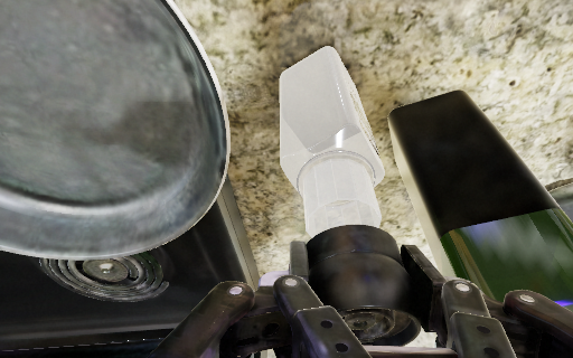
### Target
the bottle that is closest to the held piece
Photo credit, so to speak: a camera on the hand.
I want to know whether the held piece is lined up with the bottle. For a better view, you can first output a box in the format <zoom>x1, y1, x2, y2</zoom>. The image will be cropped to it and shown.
<zoom>250, 148, 460, 358</zoom>
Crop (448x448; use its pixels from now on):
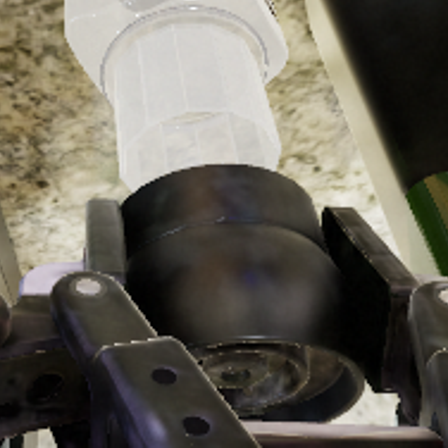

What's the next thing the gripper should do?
Shift the held piece 2.2 mm away from the camera. Then slide it straight on.

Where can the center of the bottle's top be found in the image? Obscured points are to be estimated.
[199, 162]

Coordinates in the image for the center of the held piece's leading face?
[212, 228]

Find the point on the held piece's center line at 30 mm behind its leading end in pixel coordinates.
[232, 352]

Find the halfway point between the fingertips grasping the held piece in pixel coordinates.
[216, 234]

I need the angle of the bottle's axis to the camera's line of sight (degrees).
51°

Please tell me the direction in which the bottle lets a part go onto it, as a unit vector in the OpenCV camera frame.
[-0.02, -0.67, 0.74]

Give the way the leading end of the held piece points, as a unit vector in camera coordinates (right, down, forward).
[0.00, -0.68, 0.74]

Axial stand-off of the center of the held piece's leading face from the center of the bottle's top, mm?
21.5 mm

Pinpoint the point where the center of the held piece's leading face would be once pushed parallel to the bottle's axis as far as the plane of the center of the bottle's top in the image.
[199, 157]
